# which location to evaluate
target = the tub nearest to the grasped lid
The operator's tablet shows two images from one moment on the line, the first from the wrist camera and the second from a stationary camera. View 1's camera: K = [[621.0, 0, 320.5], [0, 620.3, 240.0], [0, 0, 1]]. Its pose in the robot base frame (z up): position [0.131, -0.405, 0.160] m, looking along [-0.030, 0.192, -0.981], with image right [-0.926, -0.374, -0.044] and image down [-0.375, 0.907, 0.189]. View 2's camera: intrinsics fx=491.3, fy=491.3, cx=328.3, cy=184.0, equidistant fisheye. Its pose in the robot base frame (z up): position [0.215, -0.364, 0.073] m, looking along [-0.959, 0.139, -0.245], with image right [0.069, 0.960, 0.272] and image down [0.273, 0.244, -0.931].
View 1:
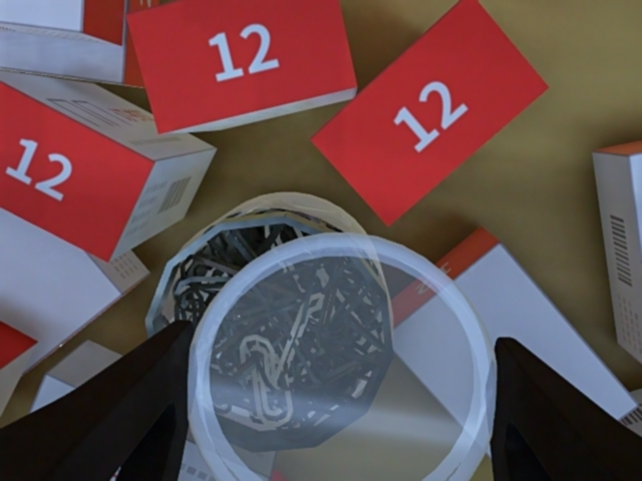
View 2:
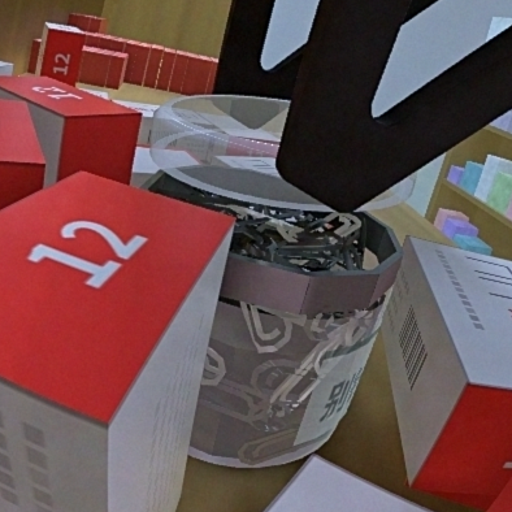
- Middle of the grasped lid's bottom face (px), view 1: (340, 378)
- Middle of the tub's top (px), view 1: (268, 339)
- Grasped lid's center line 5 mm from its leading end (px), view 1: (340, 387)
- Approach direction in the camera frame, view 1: [0.04, -0.19, 0.98]
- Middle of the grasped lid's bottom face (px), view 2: (283, 161)
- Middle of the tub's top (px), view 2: (274, 209)
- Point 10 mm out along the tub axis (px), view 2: (288, 158)
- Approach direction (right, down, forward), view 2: [-0.27, 0.93, 0.25]
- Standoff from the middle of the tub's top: 5.7 mm
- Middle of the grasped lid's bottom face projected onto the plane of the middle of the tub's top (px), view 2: (276, 186)
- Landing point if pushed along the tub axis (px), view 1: (341, 367)
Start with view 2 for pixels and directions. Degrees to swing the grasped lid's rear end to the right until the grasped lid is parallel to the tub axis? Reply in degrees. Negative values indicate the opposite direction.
6.1
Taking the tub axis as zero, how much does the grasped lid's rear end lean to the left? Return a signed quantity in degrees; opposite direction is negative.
6.1
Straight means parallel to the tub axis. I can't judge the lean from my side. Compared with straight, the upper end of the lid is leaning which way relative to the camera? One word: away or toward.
toward
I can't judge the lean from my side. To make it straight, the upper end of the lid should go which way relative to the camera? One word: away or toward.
away
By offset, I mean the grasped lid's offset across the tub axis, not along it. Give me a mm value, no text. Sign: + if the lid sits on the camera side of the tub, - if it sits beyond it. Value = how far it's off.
-15.3
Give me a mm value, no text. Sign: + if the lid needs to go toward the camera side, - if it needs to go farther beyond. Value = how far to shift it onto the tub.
15.3
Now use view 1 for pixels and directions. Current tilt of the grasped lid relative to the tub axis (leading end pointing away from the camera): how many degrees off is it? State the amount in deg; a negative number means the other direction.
6.4
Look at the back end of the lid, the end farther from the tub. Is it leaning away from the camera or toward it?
Toward it
